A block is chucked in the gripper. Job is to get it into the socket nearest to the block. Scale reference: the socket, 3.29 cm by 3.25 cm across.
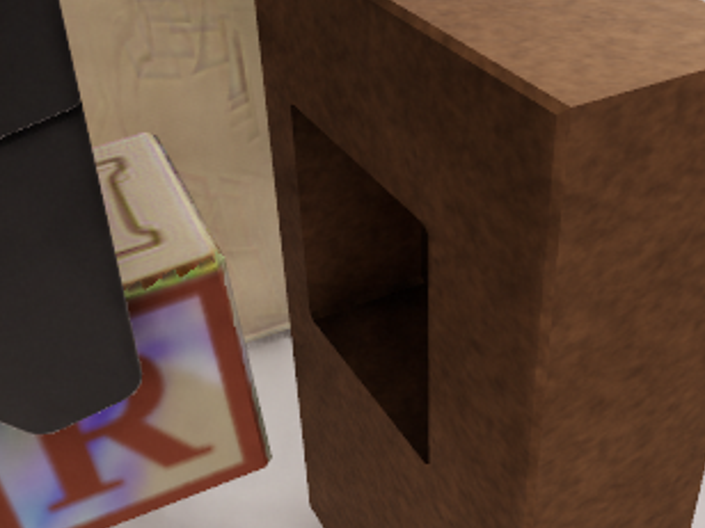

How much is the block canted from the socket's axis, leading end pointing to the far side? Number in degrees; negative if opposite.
-6
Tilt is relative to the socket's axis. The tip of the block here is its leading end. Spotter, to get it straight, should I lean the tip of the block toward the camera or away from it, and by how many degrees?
Away from the camera, 6°
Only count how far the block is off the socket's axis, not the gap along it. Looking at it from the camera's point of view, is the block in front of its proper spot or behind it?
behind
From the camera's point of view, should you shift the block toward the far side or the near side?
The near side
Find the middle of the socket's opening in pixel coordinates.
(357, 280)
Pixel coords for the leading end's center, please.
(214, 293)
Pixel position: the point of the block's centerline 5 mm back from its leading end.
(171, 307)
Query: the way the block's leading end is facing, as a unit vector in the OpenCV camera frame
[0.92, -0.32, 0.23]
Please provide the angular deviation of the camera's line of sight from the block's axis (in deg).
84
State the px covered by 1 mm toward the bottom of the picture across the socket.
8.6
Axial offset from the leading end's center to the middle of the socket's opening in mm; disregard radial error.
16.2 mm
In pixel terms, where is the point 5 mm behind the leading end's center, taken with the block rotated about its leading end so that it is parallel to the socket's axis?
(172, 307)
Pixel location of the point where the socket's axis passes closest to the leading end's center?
(228, 323)
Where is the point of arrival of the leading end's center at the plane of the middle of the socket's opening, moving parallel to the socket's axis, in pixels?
(342, 253)
